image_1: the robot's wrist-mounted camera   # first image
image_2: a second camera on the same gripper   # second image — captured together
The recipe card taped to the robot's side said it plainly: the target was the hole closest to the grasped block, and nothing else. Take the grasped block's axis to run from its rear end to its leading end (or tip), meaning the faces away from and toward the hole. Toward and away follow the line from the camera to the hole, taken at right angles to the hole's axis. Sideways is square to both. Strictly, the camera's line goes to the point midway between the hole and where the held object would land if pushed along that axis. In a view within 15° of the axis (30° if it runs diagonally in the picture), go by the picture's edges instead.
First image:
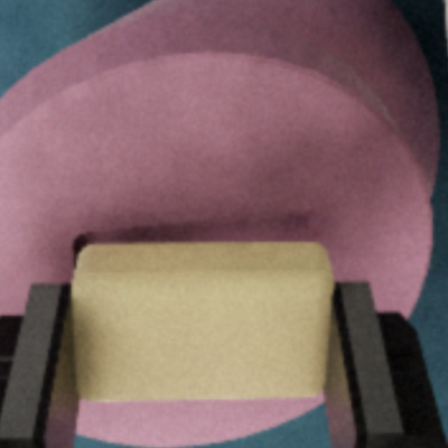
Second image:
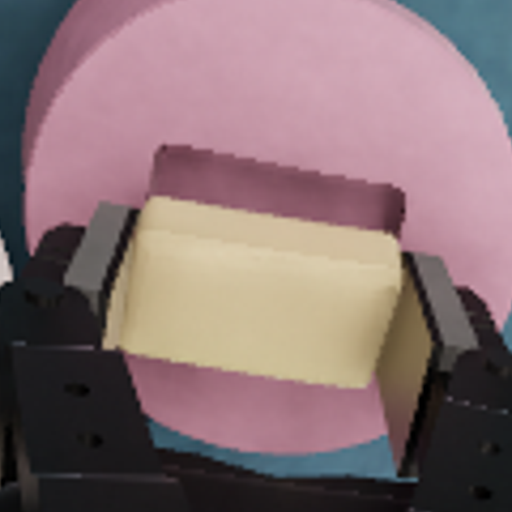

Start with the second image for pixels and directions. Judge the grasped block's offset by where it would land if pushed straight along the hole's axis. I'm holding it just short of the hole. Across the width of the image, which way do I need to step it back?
To the left.
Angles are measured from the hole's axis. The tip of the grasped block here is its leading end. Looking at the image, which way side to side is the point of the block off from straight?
Left
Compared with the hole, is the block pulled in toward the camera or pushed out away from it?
Pushed out
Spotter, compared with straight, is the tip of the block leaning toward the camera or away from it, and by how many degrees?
Toward the camera, 9°
